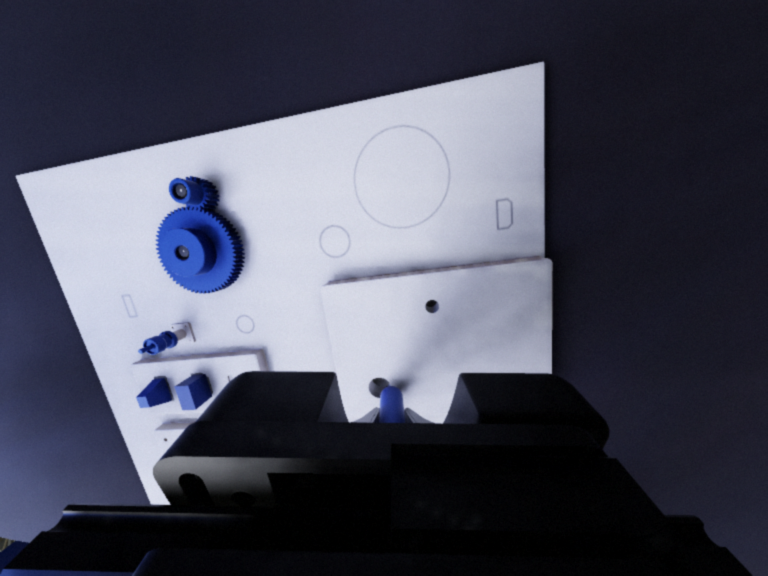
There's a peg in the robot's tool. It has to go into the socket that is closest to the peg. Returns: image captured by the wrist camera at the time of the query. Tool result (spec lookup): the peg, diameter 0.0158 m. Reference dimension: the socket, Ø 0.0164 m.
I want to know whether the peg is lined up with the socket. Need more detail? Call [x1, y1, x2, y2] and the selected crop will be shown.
[340, 360, 440, 460]
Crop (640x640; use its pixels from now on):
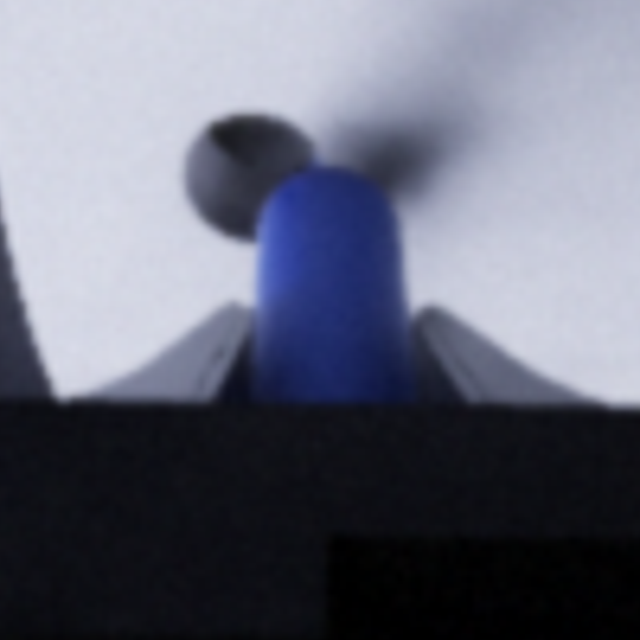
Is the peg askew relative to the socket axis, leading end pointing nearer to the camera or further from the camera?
Further
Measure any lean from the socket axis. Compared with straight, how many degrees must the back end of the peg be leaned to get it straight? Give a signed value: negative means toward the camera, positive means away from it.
+10°
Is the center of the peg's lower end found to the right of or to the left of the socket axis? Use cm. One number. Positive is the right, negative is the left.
0.9
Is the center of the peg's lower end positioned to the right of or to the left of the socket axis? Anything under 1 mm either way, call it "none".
Right
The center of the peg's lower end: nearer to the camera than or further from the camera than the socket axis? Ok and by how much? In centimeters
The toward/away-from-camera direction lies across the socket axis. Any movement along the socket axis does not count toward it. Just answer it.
0.0 cm
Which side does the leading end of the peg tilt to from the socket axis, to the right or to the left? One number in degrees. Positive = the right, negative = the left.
-3
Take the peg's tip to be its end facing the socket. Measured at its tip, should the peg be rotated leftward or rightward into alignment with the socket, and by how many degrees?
Rightward, 3°
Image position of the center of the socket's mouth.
(255, 179)
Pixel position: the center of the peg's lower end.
(329, 233)
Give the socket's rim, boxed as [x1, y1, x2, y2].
[184, 114, 327, 243]
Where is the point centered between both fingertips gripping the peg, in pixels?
(327, 344)
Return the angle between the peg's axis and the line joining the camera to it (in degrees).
27 deg
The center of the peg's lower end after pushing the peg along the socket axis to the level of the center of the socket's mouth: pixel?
(333, 197)
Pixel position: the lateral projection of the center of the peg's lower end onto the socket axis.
(248, 215)
